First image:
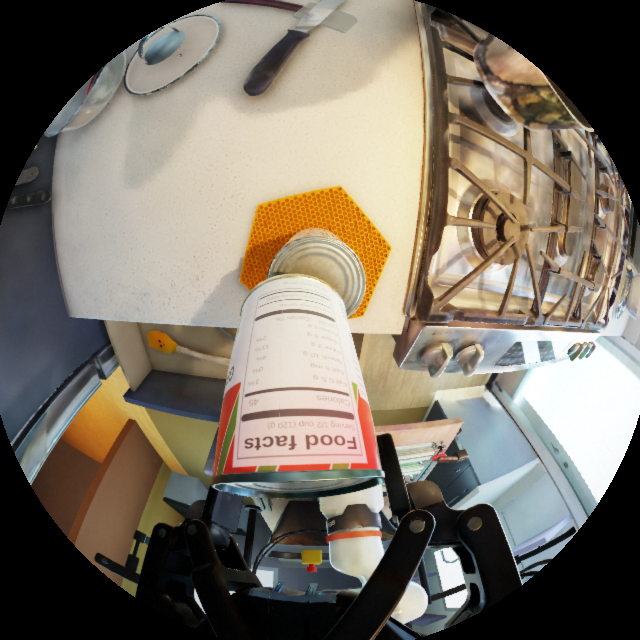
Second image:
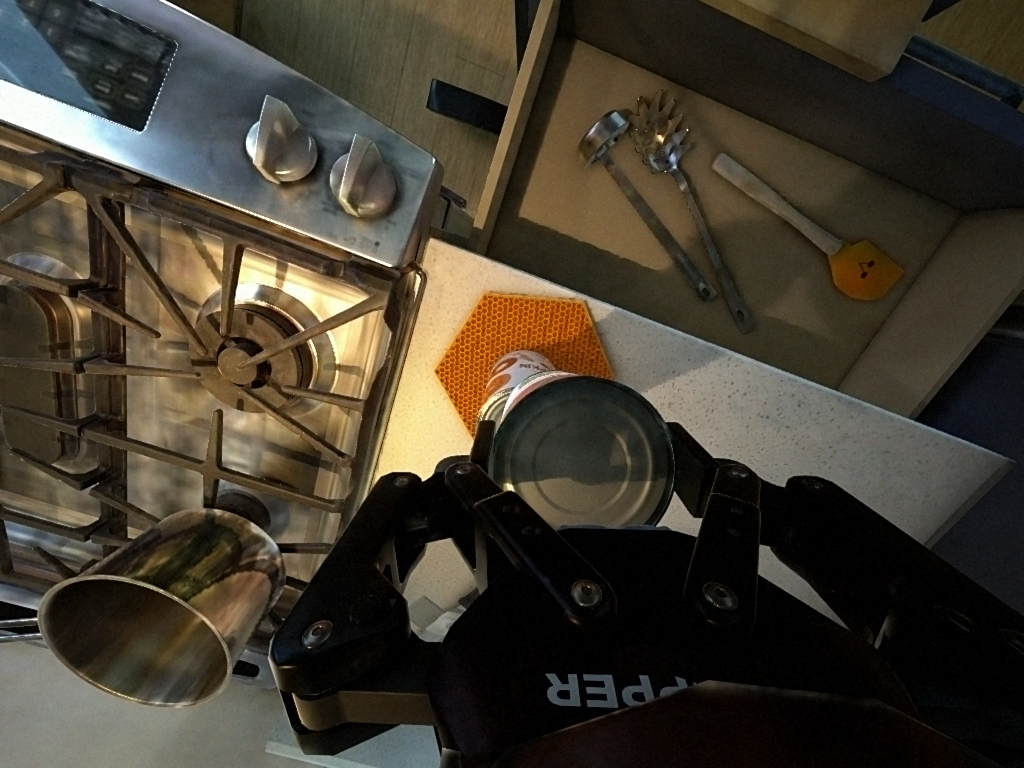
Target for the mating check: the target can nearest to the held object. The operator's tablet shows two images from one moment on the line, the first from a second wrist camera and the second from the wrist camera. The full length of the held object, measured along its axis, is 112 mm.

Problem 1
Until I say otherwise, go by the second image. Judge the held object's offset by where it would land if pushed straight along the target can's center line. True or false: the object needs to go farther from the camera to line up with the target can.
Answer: True

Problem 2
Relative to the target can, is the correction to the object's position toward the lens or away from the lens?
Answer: Away from the lens

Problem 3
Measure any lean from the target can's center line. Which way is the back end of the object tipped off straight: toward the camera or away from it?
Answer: The back end is tipped toward the camera.

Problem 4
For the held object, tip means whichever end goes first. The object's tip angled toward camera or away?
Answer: away
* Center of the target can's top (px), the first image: [316, 286]
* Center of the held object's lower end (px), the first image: [293, 319]
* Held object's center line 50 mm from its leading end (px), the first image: [294, 378]
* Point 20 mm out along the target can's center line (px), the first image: [316, 295]
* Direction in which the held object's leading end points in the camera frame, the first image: [-0.09, -0.66, 0.74]
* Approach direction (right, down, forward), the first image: [-0.03, -0.44, 0.90]
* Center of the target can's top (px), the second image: [523, 432]
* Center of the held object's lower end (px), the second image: [554, 422]
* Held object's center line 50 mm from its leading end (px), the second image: [563, 437]
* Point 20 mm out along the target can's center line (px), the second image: [523, 445]
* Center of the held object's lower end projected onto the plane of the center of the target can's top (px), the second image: [552, 415]
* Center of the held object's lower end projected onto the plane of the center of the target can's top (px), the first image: [294, 312]

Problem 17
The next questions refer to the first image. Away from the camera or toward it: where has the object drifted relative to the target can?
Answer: Away from it

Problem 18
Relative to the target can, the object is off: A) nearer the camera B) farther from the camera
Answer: B

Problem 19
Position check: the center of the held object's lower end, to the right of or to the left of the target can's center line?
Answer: Left

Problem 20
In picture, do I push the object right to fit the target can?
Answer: Yes
